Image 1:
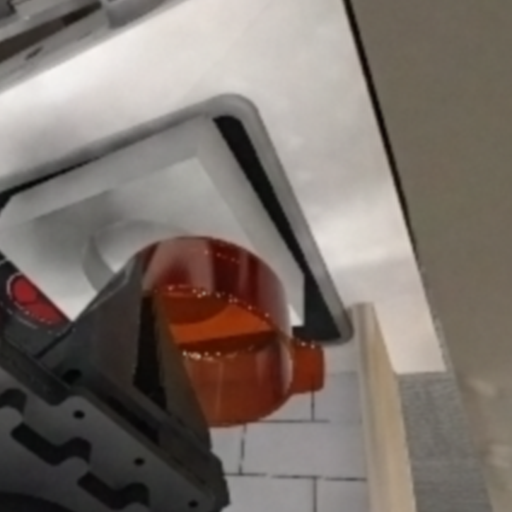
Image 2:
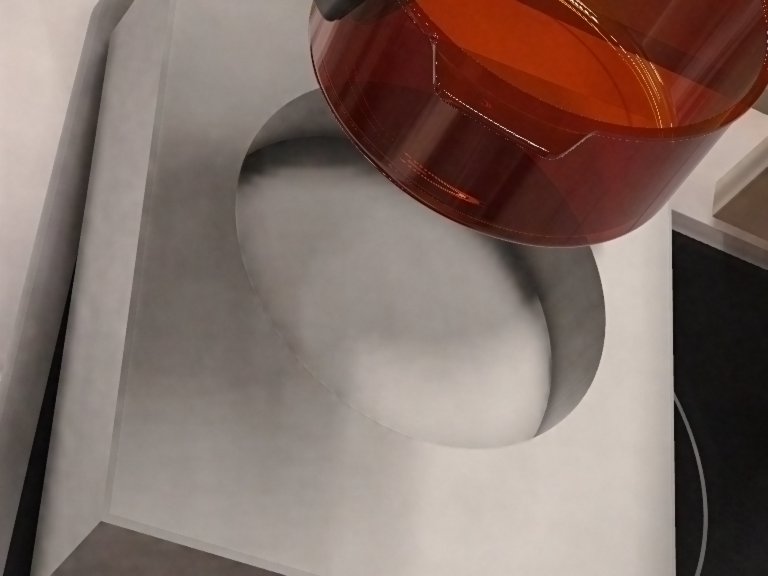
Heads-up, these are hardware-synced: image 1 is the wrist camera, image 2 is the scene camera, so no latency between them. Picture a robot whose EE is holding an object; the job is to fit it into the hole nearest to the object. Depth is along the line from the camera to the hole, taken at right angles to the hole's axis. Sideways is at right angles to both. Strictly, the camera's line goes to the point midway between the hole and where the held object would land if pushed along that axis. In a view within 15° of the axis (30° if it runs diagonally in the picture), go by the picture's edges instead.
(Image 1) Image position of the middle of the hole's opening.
(156, 277)
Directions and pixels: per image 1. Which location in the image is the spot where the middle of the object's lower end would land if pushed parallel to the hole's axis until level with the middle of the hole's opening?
(205, 269)
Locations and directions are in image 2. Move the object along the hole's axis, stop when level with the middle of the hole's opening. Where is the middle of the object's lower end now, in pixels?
(443, 147)
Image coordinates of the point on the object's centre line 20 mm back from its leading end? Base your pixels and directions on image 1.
(195, 332)
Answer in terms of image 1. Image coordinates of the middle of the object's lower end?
(199, 300)
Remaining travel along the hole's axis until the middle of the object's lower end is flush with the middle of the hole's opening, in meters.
0.0201 m
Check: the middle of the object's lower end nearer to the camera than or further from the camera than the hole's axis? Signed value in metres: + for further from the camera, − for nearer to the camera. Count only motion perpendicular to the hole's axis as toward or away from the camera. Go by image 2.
0.0258
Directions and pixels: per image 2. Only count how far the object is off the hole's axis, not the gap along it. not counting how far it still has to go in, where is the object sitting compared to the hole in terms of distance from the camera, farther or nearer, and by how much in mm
farther, 25.8 mm
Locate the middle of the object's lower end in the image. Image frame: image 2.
(492, 94)
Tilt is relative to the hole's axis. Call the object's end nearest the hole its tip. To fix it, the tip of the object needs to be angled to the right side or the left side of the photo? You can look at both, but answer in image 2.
It needs to be angled to the left side.
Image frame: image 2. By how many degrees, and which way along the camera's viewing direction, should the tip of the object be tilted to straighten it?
2° away from the camera
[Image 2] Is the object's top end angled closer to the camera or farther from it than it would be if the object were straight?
It's angled farther from the camera.
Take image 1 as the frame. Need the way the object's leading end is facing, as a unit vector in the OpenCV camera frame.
[0.20, -0.57, 0.79]
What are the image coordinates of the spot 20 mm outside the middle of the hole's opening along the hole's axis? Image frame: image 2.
(476, 207)
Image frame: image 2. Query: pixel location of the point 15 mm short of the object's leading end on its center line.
(524, 44)
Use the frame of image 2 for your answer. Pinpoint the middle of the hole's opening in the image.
(426, 259)
